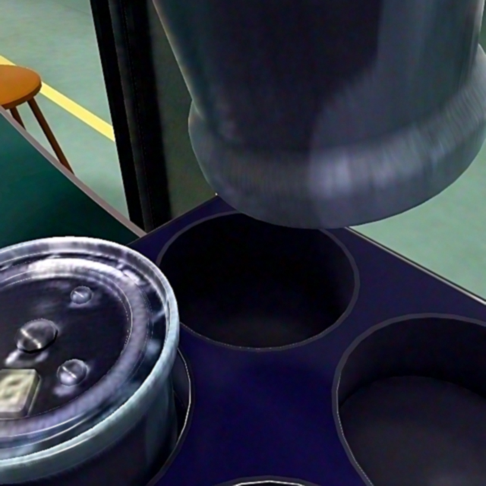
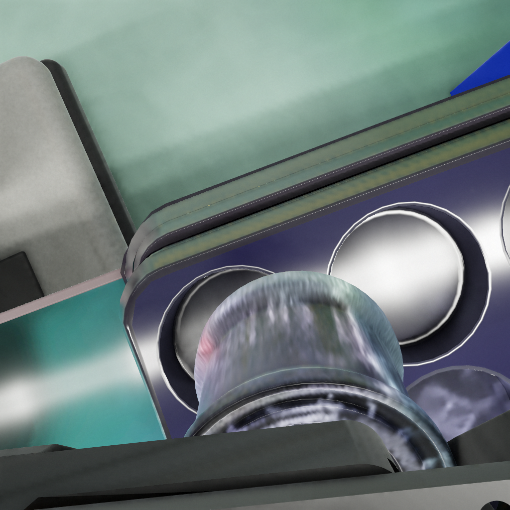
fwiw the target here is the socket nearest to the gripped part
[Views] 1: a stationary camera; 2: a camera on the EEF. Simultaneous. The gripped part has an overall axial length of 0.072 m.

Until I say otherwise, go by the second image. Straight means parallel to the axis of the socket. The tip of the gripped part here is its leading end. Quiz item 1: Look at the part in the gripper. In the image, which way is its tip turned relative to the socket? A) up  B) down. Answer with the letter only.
A

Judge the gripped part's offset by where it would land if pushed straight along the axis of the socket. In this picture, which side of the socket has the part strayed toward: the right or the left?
It has strayed toward the right.

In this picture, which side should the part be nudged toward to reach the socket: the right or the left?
It should be nudged toward the left.

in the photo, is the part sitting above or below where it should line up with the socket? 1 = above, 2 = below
1

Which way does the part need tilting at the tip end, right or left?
Right

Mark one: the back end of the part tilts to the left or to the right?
right
